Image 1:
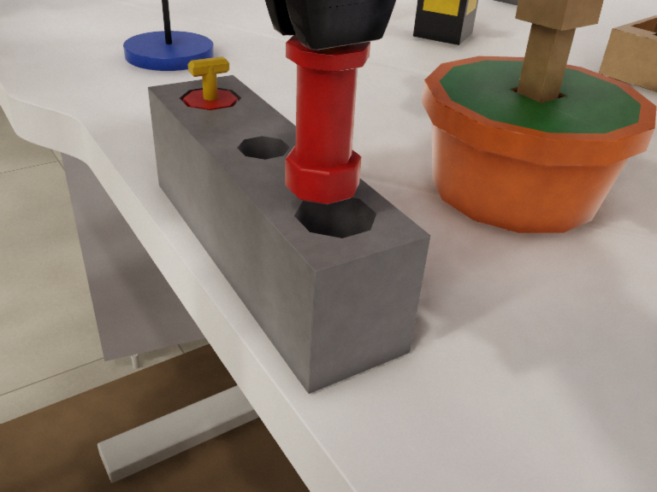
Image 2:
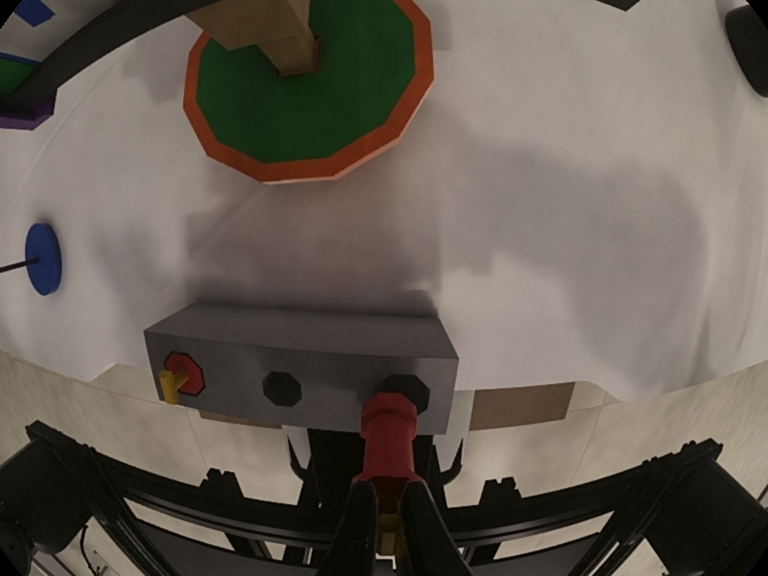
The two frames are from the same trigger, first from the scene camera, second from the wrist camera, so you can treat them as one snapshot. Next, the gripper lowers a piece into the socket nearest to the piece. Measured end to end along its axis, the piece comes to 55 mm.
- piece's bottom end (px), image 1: (322, 187)
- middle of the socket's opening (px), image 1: (335, 214)
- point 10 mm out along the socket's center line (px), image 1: (338, 183)
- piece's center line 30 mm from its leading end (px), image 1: (326, 81)
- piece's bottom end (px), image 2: (388, 412)
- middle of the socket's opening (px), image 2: (401, 398)
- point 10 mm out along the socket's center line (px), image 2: (402, 414)
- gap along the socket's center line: 6.8 mm
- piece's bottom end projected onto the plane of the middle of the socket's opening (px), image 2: (388, 402)
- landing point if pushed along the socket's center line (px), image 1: (321, 208)
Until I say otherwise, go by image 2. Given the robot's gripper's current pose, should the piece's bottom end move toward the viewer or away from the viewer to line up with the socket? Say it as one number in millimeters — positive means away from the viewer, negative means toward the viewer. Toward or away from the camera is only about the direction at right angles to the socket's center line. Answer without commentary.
-1.4
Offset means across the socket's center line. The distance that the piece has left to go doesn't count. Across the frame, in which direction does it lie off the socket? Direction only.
left
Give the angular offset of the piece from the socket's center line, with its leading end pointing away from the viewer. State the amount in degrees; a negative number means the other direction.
0
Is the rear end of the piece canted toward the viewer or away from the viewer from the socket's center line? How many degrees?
0°
